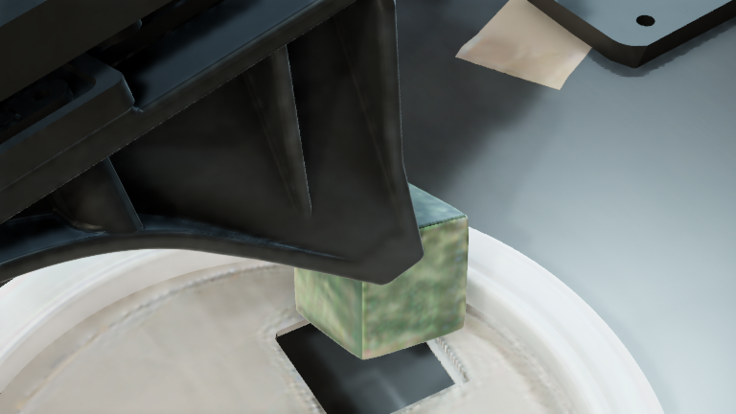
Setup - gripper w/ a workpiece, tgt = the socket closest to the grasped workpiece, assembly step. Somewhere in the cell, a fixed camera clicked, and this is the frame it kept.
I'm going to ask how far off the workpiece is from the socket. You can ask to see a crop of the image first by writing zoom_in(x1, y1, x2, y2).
zoom_in(250, 84, 580, 414)
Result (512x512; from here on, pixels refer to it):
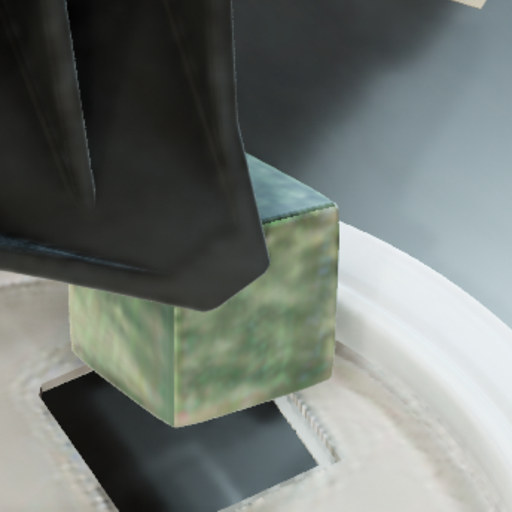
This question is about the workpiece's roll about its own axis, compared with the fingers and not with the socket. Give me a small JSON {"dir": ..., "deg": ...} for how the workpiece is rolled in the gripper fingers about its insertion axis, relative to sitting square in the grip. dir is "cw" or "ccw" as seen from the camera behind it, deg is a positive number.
{"dir": "cw", "deg": 2}
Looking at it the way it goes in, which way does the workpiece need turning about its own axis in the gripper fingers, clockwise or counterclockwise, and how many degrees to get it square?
2° counterclockwise
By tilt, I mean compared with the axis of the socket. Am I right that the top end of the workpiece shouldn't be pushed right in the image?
Yes
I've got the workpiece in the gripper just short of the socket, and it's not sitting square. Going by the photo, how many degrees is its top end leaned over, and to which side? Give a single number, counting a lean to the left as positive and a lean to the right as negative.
-2°
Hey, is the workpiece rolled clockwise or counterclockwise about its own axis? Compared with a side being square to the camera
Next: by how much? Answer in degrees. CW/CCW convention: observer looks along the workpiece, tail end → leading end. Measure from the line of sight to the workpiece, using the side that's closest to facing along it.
counterclockwise, 34°
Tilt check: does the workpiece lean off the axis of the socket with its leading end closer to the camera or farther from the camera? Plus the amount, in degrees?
closer, 22°
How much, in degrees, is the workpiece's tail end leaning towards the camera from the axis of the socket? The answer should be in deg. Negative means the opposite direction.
-22
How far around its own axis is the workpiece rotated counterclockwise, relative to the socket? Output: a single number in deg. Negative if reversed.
4
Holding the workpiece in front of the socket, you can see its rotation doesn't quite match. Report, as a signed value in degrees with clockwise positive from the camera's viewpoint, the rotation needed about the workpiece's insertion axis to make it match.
+4 degrees
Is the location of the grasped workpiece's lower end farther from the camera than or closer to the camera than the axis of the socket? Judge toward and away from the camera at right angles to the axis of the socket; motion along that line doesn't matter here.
farther
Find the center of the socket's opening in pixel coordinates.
(186, 421)
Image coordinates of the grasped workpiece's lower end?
(200, 368)
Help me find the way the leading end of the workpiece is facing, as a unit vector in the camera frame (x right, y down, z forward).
[-0.01, 0.92, 0.38]
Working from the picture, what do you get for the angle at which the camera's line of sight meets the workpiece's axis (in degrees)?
63°
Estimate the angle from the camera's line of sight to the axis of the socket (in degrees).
39°
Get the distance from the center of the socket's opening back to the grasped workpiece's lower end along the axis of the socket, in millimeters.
9.2 mm
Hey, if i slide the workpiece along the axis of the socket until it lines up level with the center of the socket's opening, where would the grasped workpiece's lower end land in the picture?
(201, 407)
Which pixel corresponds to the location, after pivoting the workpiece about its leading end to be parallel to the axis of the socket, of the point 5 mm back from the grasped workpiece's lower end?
(199, 346)
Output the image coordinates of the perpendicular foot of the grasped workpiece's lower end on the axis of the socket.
(185, 383)
